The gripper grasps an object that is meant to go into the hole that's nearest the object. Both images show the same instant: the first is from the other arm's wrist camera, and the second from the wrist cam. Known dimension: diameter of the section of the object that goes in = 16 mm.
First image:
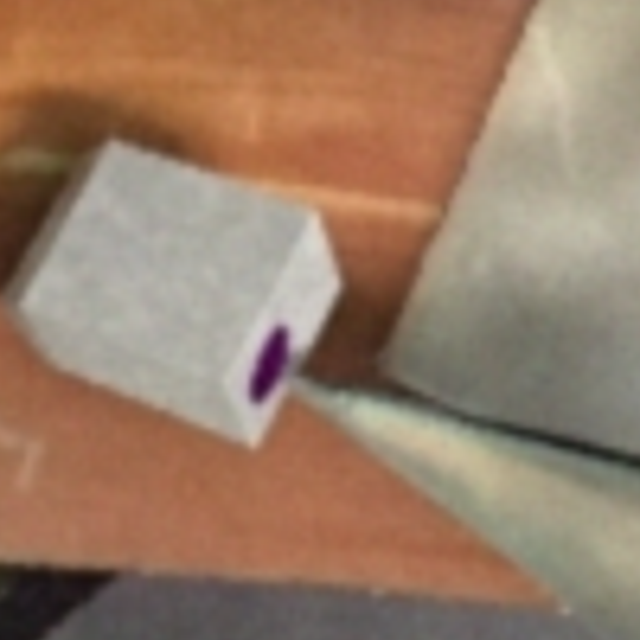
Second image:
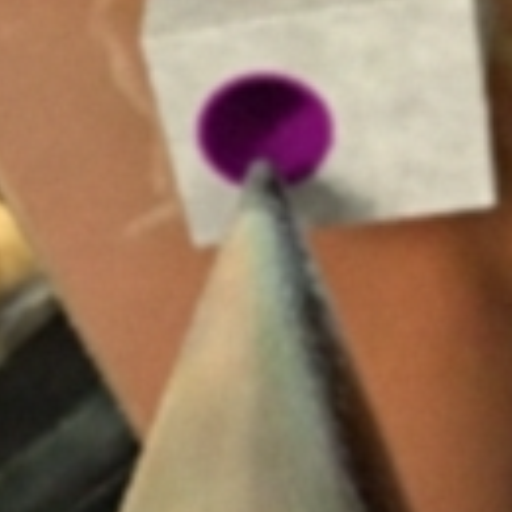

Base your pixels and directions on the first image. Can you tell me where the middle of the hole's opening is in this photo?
[269, 365]

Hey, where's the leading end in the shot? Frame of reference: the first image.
[286, 379]

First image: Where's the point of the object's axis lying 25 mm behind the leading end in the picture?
[389, 425]

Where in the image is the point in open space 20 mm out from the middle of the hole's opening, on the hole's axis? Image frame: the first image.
[351, 398]

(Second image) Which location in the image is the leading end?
[263, 163]

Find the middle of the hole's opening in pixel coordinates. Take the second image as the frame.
[265, 133]

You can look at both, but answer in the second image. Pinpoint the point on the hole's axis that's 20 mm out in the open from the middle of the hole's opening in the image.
[266, 208]

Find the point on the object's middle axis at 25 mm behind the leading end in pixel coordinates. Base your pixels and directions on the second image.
[266, 278]

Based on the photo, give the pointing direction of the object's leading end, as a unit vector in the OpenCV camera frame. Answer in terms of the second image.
[0.07, -0.76, 0.65]

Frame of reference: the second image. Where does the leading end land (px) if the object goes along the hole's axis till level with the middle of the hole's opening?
[263, 148]

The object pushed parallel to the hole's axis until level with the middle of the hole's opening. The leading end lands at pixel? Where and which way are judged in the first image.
[270, 372]

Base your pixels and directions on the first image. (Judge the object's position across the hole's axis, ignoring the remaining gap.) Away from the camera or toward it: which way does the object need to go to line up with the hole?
toward

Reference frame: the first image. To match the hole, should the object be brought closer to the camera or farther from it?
Closer

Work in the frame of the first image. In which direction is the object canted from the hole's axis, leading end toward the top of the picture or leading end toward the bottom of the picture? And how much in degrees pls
2 degrees up

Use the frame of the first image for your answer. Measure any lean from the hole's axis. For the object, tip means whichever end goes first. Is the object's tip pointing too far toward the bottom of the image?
No

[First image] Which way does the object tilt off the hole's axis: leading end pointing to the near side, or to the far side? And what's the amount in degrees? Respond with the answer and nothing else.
5 degrees to the near side

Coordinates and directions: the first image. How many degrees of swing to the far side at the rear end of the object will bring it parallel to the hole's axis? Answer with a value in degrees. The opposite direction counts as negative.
-5

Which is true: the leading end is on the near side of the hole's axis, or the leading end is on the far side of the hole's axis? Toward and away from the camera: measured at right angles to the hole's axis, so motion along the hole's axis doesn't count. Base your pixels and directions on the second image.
far side

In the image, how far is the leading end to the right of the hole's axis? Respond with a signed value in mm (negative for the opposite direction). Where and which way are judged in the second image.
-0.3

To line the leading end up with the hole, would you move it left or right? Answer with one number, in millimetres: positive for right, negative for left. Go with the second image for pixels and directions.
0.3

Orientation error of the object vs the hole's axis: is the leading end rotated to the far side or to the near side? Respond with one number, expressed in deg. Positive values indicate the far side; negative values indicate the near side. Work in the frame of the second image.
-5

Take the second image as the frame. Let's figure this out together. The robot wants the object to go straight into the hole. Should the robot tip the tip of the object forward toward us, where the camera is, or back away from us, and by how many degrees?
Back away from us, 5 degrees.
